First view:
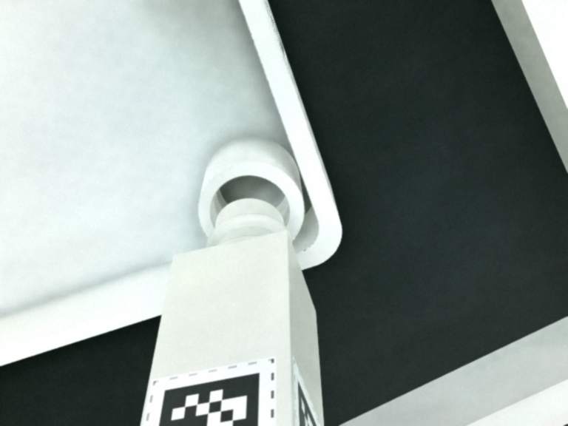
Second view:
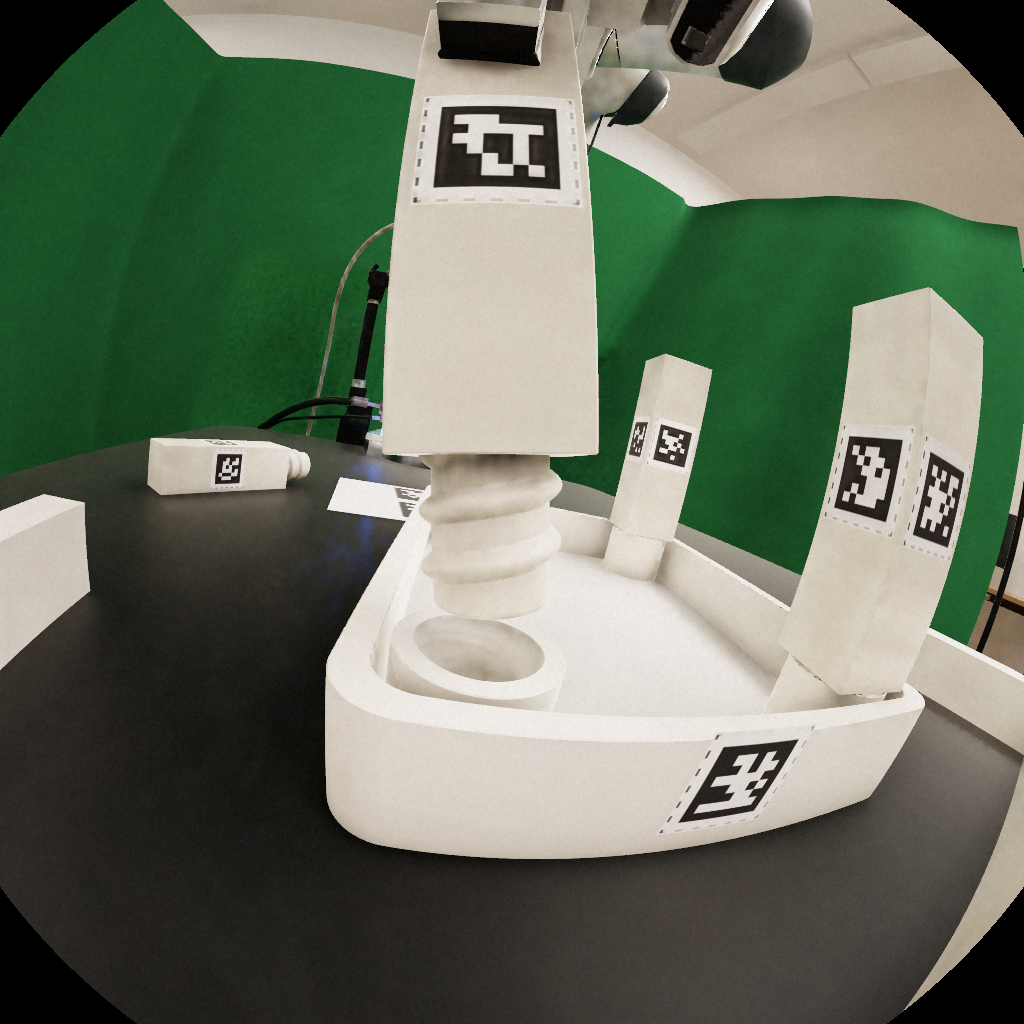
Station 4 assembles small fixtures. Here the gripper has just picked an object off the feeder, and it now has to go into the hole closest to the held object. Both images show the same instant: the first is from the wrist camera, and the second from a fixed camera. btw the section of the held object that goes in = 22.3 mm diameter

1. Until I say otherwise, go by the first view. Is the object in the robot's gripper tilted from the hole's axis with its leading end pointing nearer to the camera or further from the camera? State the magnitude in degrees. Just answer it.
nearer, 13°
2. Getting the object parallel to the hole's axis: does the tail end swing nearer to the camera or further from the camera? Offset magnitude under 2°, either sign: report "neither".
nearer
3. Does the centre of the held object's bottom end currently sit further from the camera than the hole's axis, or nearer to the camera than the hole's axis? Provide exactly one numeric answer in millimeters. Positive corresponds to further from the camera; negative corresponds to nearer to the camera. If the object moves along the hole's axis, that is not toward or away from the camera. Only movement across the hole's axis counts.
0
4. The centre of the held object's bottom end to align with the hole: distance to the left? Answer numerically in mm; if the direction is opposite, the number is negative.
0
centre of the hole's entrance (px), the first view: (249, 212)
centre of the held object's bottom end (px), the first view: (250, 224)
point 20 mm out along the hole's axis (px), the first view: (248, 241)
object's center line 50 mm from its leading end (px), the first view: (243, 356)
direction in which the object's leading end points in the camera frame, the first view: [-0.01, -0.60, 0.80]
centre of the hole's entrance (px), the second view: (480, 644)
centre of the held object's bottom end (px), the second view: (490, 602)
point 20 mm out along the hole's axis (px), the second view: (502, 542)
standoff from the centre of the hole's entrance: 9 mm
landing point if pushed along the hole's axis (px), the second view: (481, 645)
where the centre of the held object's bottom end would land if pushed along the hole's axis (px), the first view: (250, 211)
